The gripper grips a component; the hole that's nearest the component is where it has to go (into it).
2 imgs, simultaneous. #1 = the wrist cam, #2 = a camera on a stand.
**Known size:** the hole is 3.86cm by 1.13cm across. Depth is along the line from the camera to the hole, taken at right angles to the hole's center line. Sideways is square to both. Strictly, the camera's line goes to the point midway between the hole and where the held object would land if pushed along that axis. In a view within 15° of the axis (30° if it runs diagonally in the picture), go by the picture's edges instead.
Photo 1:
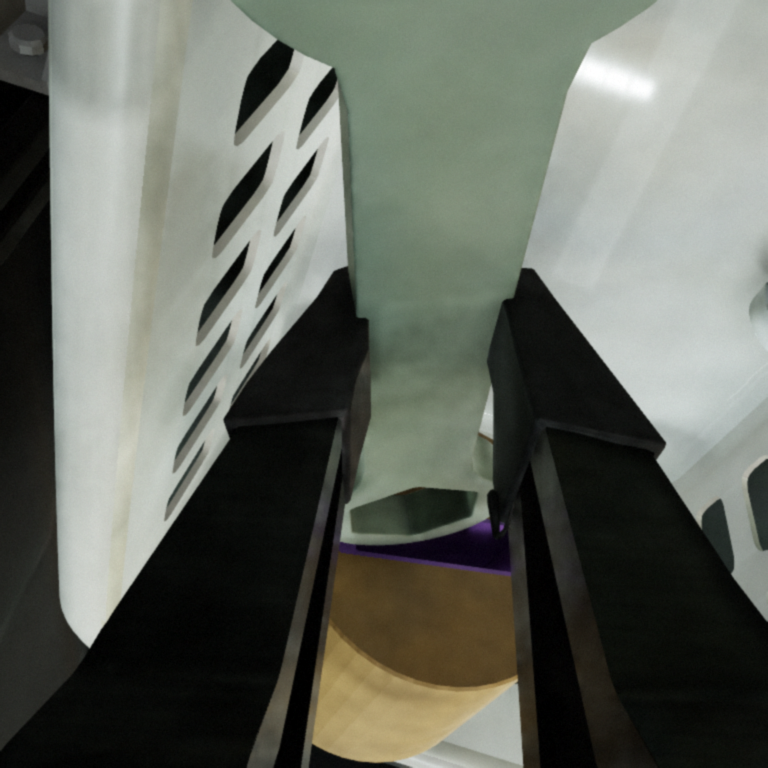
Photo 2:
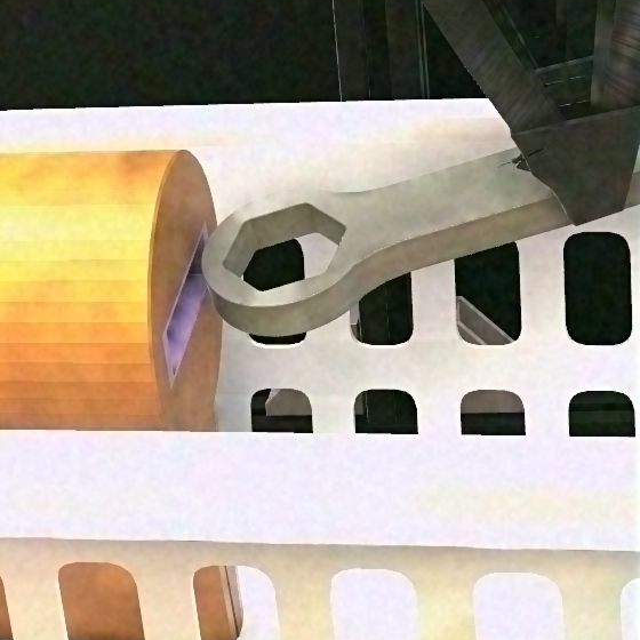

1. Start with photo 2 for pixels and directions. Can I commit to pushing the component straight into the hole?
No. Swing the component's back end 16° down in the image and 8° closer to the camera, pivoting on its leading end. Turn it 10° clockwise, as seen from its back end. Move the component 4 mm down in the image and 8 mm closer to the camera. Then slide it straight in.

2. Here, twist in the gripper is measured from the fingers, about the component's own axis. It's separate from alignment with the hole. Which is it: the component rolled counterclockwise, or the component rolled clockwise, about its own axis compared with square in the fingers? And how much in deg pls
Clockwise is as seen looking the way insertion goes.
11° counterclockwise
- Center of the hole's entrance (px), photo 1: [441, 538]
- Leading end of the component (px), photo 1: [405, 522]
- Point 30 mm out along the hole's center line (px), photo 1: [494, 469]
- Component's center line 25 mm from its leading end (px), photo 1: [410, 479]
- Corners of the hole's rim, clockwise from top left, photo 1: [357, 503], [520, 528], [525, 574], [355, 550]
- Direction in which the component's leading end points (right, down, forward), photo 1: [-0.02, 0.47, 0.88]
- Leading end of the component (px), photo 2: [207, 285]
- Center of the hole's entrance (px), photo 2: [188, 302]
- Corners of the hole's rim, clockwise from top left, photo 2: [202, 232], [209, 275], [173, 375], [166, 331]
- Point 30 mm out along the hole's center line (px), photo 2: [327, 302]
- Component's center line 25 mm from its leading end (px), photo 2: [318, 252]
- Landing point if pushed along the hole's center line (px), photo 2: [197, 285]
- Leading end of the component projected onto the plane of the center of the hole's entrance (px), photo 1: [402, 526]

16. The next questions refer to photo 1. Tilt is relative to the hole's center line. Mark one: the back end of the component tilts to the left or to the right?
left

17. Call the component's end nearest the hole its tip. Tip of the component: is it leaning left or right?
Right.
